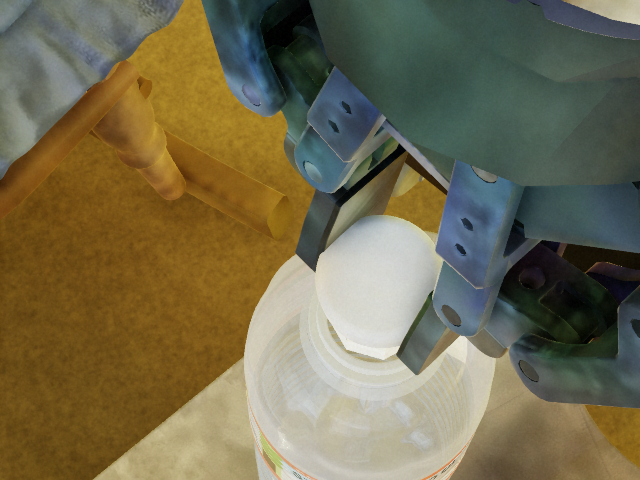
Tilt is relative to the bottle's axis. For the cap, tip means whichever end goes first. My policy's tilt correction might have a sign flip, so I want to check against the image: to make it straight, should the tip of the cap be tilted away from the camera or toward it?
The tip should be tilted toward the camera.
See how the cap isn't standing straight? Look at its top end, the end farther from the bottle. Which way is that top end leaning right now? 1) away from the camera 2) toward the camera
2
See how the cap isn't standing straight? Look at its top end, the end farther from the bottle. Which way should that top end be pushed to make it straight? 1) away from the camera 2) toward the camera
1
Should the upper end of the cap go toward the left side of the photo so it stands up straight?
No
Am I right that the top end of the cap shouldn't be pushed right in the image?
No
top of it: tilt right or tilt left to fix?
right
